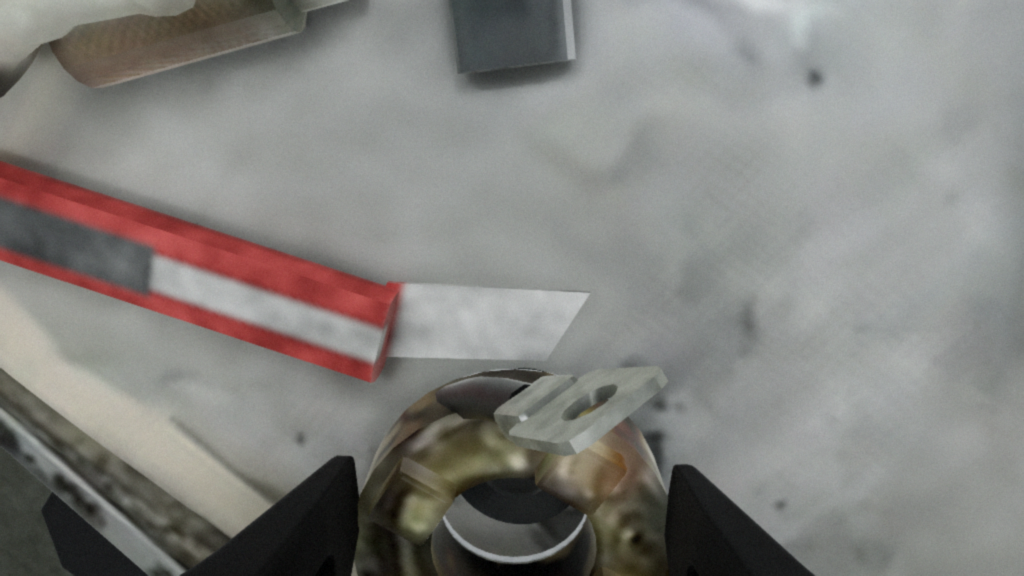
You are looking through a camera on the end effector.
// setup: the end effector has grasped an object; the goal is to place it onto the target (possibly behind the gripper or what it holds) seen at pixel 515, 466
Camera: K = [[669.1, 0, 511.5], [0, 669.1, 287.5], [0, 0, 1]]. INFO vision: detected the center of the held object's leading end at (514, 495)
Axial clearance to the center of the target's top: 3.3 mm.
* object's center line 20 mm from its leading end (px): (513, 570)
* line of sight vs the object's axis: 35 degrees
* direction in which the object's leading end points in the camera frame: [0.01, -0.31, 0.95]
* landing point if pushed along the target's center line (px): (516, 485)
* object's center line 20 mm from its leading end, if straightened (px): (497, 568)

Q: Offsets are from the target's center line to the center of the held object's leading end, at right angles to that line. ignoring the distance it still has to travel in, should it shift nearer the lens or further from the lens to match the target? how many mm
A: nearer the lens, 4.0 mm

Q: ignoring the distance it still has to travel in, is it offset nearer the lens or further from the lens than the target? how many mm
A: further from the lens, 4.0 mm
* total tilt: 7 degrees
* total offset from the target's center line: 4.2 mm
